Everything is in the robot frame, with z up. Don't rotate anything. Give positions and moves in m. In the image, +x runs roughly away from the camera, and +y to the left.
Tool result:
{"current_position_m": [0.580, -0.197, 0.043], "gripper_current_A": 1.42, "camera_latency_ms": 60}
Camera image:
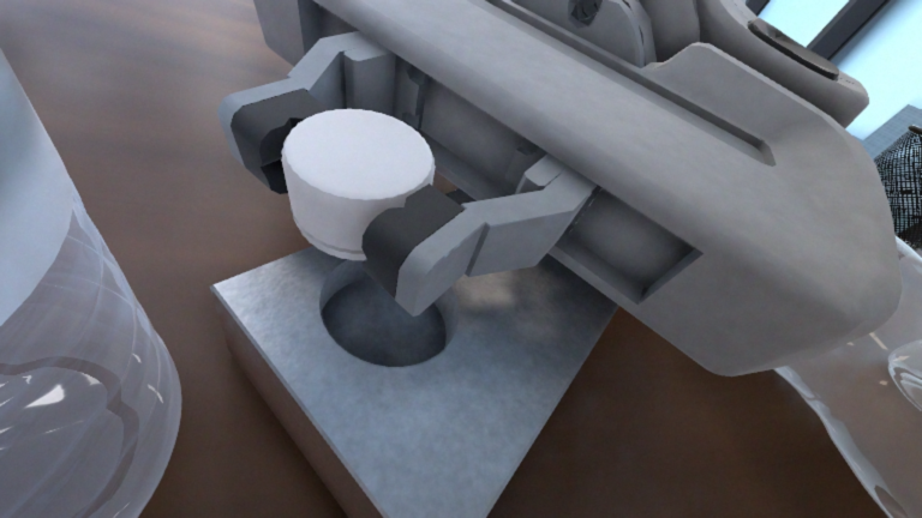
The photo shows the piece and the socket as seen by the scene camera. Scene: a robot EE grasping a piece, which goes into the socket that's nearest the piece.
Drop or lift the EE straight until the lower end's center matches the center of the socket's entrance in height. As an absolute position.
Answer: [0.580, -0.197, 0.034]
